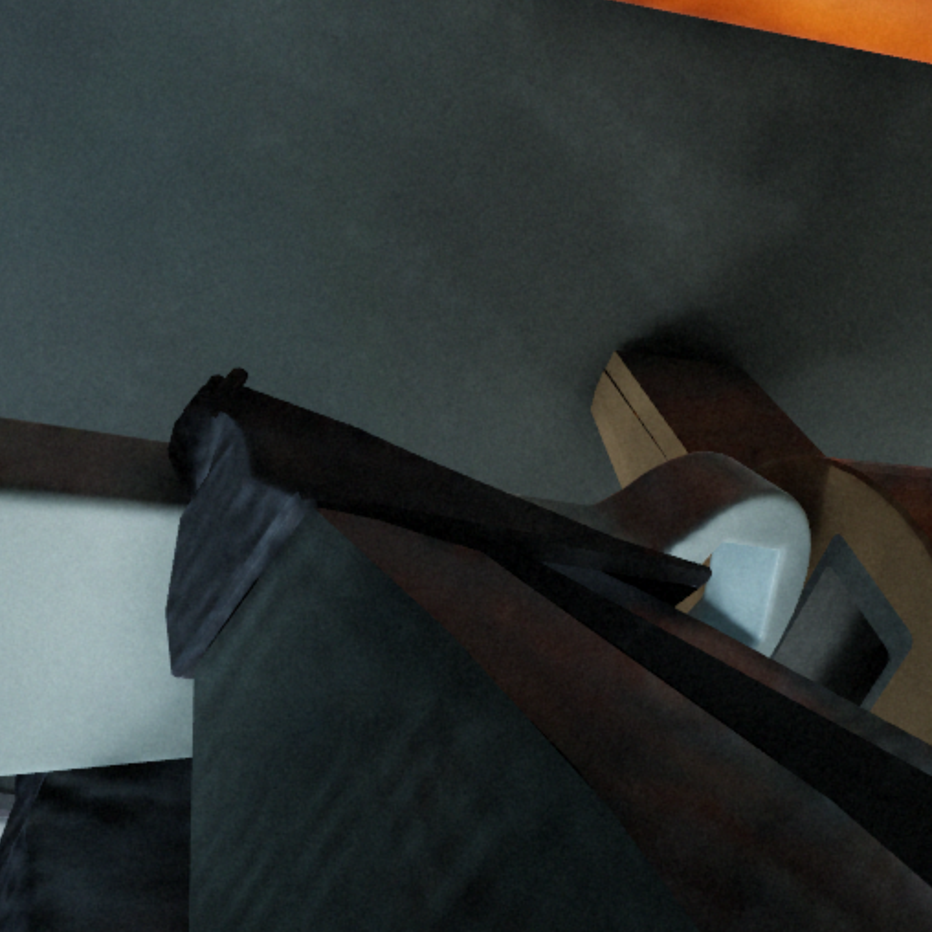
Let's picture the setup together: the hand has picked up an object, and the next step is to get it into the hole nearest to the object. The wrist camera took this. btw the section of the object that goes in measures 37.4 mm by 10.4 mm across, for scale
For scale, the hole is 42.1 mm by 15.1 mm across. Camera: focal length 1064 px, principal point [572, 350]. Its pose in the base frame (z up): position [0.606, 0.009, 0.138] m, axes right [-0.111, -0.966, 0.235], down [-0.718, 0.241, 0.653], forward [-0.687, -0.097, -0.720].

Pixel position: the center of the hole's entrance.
[785, 726]
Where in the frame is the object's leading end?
[753, 613]
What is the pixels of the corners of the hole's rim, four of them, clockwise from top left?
[828, 562], [892, 656], [745, 882], [701, 782]
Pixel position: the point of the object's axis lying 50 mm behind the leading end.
[497, 609]
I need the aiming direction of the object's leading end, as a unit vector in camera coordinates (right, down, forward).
[0.62, 0.20, 0.76]
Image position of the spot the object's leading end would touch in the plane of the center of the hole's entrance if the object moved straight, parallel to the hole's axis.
[772, 613]
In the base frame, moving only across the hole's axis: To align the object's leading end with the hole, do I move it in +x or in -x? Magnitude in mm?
-x, 5.8 mm
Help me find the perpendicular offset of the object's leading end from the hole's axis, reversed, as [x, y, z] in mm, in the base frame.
[-5.8, 3.1, 12.6]
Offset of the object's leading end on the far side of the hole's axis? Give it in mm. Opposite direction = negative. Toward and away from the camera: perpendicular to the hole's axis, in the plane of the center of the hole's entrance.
1.5
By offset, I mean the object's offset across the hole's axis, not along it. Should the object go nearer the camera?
Yes
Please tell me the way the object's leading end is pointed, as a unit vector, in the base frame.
[-0.73, -0.62, -0.28]
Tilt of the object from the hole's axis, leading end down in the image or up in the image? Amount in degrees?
Up, 1.9°
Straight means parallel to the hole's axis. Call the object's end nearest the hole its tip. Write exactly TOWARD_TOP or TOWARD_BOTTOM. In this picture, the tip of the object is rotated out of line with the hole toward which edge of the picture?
TOWARD_TOP
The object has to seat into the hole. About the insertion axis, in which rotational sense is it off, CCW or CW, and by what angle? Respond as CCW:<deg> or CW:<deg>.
CCW:12.6
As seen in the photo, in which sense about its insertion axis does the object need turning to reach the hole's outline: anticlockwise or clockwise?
clockwise
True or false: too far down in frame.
False
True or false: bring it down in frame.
True
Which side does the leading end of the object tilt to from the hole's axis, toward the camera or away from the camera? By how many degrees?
Away, 26.7°
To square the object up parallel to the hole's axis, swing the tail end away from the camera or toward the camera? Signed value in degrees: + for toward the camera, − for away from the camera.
-26.7
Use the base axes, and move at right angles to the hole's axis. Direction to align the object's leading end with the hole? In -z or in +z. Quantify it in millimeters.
+z, 12.6 mm
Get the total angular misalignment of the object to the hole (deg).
26.7°
